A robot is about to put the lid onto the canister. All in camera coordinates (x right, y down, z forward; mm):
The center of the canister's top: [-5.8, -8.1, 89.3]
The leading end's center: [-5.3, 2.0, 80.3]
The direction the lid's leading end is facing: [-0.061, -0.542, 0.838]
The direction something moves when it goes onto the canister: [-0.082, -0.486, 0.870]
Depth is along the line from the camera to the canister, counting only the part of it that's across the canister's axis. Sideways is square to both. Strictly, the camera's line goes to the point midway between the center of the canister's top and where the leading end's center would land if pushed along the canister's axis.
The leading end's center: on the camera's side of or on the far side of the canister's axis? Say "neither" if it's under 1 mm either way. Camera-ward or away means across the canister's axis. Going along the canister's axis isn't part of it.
Far side

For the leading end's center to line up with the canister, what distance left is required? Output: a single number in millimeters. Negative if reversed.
-1

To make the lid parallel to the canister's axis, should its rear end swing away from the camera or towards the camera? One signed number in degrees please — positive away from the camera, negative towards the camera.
-4

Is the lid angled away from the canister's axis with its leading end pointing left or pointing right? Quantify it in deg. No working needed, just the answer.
1° right
